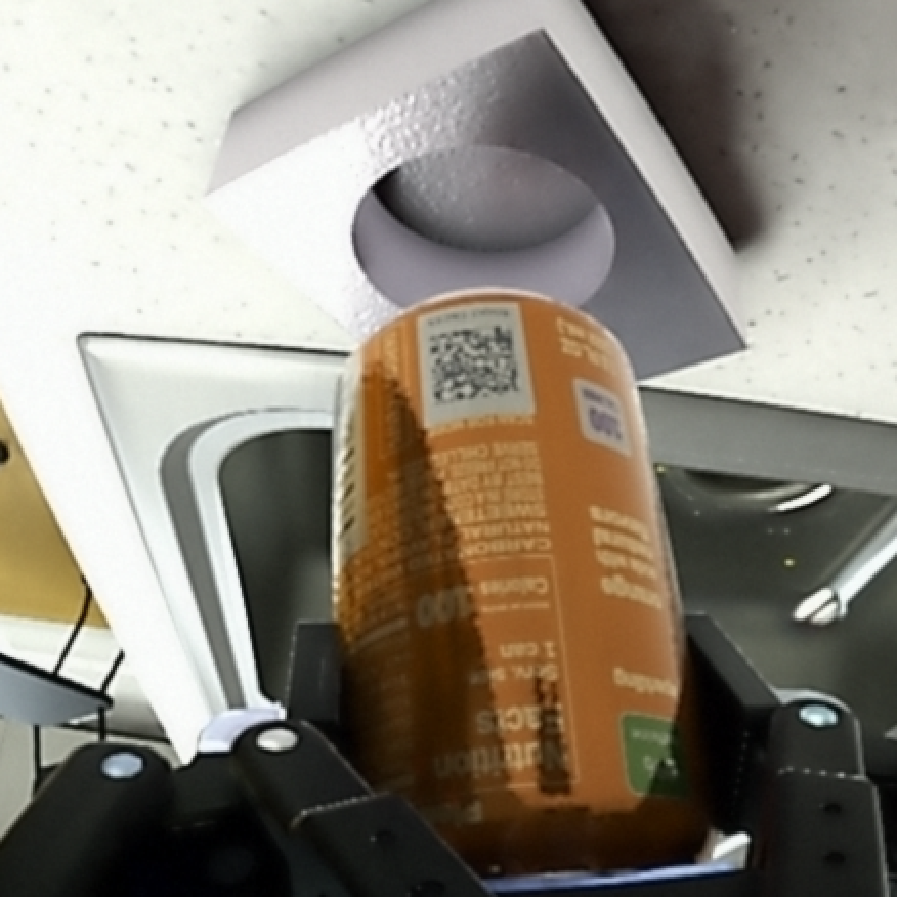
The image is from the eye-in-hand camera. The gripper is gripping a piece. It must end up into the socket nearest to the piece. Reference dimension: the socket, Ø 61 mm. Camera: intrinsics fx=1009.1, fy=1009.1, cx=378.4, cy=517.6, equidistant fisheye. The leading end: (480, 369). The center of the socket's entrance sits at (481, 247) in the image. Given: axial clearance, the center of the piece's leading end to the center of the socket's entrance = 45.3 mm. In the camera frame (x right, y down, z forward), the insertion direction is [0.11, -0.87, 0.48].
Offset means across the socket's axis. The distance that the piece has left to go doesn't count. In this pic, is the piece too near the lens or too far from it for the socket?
Too near
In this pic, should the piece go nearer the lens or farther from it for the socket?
Farther
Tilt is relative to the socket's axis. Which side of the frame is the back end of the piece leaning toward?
Right
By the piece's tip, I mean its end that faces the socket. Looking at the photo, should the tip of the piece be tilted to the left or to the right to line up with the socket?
To the right.
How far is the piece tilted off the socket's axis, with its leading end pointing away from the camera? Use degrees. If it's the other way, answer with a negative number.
2
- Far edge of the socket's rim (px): (477, 331)
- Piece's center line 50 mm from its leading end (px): (505, 599)
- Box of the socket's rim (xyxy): [350, 145, 614, 331]
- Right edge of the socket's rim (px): (613, 257)
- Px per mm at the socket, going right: 4.3
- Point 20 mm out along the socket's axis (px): (477, 311)
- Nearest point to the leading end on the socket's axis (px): (471, 405)
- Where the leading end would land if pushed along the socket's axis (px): (489, 209)
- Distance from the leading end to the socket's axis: 12 mm
